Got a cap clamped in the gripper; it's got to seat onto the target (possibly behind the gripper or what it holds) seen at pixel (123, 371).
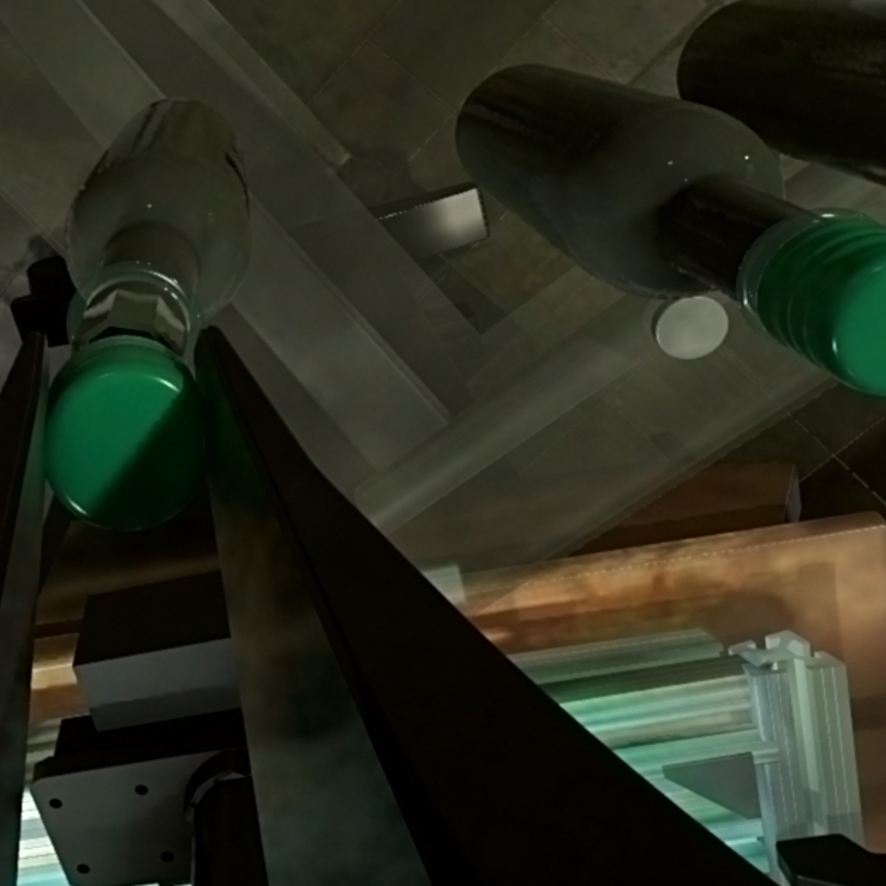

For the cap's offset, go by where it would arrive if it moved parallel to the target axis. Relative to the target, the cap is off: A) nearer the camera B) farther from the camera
B
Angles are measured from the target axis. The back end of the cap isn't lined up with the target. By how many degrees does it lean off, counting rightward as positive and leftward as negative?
+6.8°
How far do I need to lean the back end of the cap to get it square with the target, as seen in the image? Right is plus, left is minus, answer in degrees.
-6.8°
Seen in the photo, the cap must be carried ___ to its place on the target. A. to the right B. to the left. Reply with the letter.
B
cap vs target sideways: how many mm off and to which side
1.7 mm, right
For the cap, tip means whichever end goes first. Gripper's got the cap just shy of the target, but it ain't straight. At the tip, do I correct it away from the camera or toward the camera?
Toward
